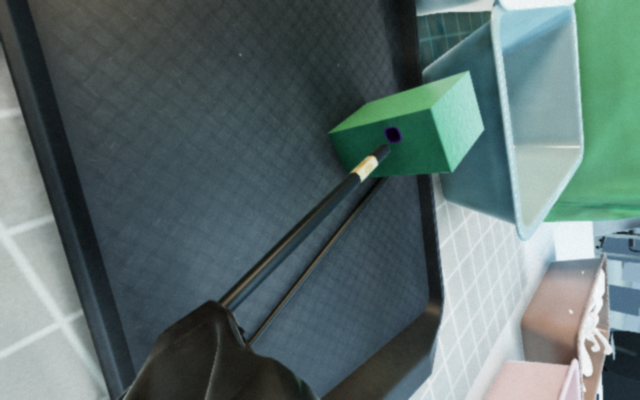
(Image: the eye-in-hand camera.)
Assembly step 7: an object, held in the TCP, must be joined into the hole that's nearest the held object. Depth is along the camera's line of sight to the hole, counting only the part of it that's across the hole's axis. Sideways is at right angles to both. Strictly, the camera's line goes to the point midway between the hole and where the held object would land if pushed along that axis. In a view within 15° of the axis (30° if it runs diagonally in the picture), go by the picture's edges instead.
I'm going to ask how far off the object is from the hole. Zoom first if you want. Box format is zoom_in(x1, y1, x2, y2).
zoom_in(330, 110, 430, 210)
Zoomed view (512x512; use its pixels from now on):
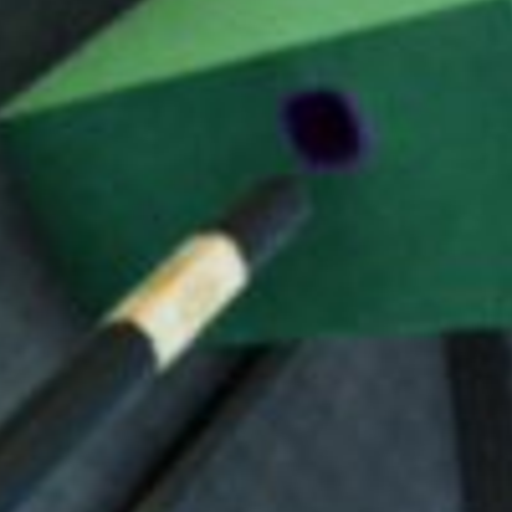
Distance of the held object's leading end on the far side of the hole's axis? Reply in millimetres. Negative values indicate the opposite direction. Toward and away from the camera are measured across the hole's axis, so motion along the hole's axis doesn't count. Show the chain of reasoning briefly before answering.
Leading end at [282, 196], hole at [322, 127]
Gap along the axis ≈ 14.5 mm
Pushed straight in, it lands at [339, 141]
Its miss has a component of 2.9 px closer to the camera
Scale that way ≈ 6.07 px/mm
Offset = 2.9 / 6.07 = 0.5 mm
Answer: -0.5
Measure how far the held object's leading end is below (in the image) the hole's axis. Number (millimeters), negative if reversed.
2.8
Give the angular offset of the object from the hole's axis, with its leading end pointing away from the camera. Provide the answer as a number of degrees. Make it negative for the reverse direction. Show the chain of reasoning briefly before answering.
If it were straight, the object would be seen about 44° from end-on
It's seen about 38° from end-on
Its back end leans 44 - 38 = 6° closer to the camera, so its leading end points farther from the camera
Answer: 6
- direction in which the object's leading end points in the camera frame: [0.59, -0.56, 0.58]
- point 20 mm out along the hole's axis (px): [241, 205]
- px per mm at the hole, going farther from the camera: 6.1
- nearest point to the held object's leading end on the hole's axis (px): [264, 182]
